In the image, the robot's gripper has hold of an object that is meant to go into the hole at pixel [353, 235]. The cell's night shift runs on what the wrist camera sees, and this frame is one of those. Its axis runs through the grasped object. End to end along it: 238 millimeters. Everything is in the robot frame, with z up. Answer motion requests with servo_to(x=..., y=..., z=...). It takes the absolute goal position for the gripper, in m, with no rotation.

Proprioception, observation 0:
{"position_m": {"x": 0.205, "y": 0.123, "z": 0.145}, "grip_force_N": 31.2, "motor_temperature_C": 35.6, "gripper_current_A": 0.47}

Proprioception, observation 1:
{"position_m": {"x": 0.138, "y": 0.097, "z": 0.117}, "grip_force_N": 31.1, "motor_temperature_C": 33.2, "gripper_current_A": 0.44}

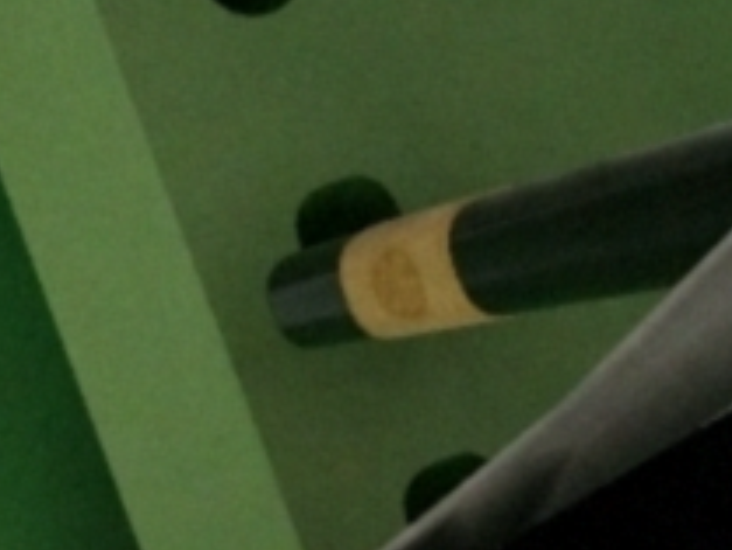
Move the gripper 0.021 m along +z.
servo_to(x=0.138, y=0.097, z=0.138)
